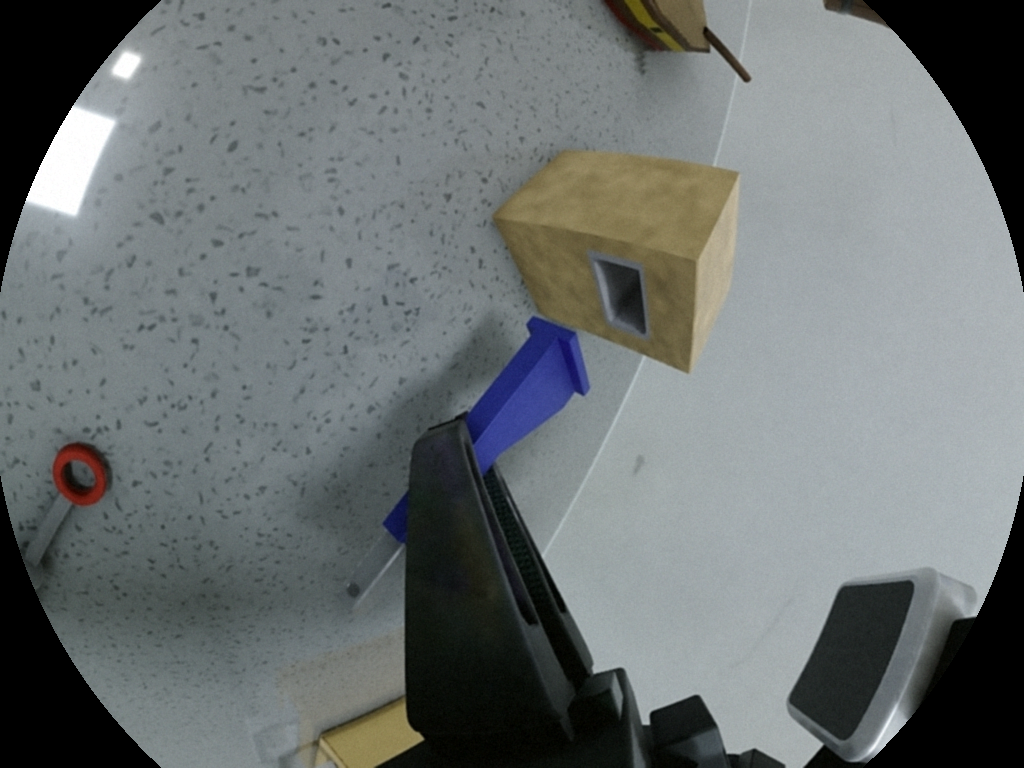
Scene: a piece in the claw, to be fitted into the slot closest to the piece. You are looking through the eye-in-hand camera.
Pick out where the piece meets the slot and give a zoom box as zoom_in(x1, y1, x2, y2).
zoom_in(310, 100, 800, 590)
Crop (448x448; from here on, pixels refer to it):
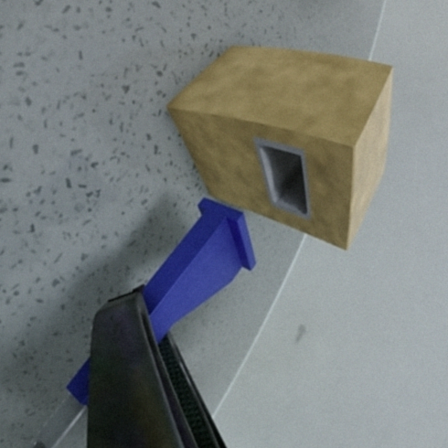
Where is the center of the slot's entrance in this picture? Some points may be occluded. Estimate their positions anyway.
[285, 181]
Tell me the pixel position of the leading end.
[232, 233]
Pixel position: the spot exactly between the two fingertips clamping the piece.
[137, 317]
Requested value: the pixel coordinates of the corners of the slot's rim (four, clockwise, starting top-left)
[258, 144], [300, 155], [307, 215], [273, 202]
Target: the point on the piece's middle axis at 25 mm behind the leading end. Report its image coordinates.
[191, 288]
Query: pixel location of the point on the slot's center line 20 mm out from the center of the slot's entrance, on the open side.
[259, 220]
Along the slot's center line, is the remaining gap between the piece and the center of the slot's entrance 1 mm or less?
no
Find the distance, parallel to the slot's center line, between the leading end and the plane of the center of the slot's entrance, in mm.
28.5 mm
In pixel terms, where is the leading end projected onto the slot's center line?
[246, 239]
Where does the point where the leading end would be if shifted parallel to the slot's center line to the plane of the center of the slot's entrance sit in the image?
[271, 178]
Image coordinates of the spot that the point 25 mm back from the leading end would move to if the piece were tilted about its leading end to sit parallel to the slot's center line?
[192, 290]
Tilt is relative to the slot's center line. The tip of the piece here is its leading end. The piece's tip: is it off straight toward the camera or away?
Away, by 3°.
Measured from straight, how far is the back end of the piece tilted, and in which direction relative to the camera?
3°, toward the camera
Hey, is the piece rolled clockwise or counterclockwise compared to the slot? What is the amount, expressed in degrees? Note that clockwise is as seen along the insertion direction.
2° clockwise
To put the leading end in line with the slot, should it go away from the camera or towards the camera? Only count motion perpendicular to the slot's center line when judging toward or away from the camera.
towards
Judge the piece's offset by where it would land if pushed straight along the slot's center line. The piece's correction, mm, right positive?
5.0 mm
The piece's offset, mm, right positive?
-5.0 mm
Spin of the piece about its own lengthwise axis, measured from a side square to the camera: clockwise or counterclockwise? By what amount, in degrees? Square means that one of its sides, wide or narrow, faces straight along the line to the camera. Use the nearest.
29° counterclockwise
